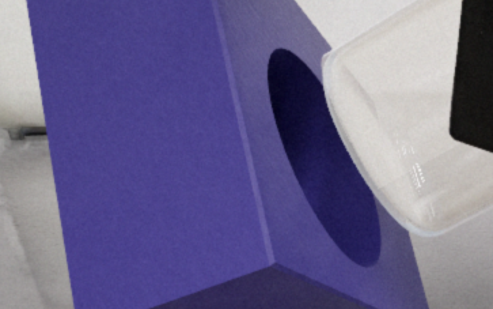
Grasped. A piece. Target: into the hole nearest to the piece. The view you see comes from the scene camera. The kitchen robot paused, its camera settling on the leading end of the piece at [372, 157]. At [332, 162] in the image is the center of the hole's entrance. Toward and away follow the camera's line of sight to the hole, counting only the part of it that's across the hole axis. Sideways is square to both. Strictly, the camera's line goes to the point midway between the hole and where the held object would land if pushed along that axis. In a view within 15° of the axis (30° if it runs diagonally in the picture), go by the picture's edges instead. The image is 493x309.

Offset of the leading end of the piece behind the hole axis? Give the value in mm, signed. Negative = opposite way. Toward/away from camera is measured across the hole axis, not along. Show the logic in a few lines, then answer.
Leading end at [372, 157], hole at [332, 162]
Gap along the axis ≈ 5.9 mm
Pushed straight in, it lands at [348, 165]
Its miss has a component of 13.9 px away from the viewer
Scale that way ≈ 1.34 px/mm
Offset = 13.9 / 1.34 = 10.4 mm
Final answer: 10.4
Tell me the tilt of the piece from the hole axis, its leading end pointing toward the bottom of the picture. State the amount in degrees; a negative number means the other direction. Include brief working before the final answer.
Leading end at [372, 157]
10 mm back along its center line: [411, 135]
If it were straight, that would be at [414, 141]
The difference has a component of 7.0 px toward the top of the picture
At about 4.84 px/mm, that's 7.0 / 4.84 = 1.4 mm
Its rear end leans asin(1.4 / 10) = 8° that way, so its leading end points toward the bottom of the picture
Final answer: 8
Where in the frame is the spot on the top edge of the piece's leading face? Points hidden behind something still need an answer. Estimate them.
[323, 69]
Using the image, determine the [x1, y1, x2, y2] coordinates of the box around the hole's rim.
[267, 48, 380, 267]
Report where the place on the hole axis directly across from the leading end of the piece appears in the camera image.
[358, 153]
